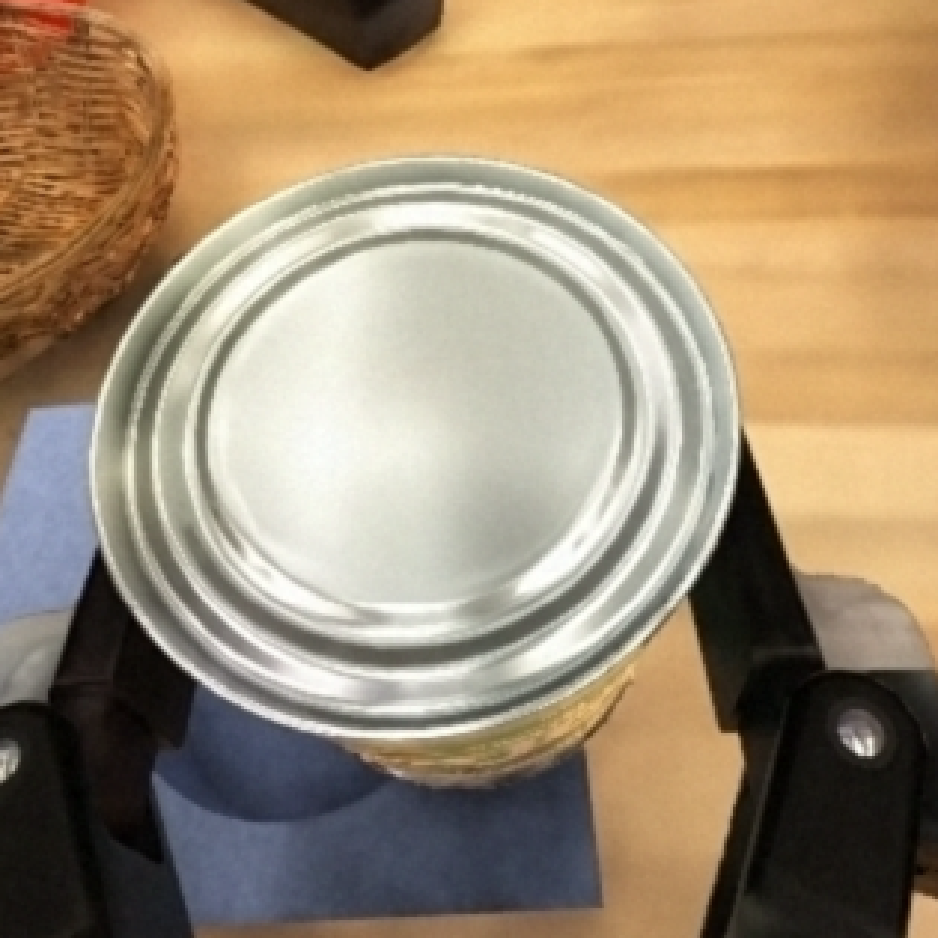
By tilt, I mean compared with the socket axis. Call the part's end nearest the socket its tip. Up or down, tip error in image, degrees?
Up 3°

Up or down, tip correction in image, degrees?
Down 3°

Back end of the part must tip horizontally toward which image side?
Left

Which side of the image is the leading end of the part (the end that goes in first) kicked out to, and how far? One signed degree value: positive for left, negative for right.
2°

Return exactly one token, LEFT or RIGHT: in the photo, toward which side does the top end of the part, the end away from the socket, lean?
RIGHT

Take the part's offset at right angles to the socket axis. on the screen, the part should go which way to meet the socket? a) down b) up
a

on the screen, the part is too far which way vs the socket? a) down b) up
b

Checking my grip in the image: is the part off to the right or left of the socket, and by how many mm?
Right, 33.2 mm

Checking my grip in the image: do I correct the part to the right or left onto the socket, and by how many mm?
Left, 33.2 mm
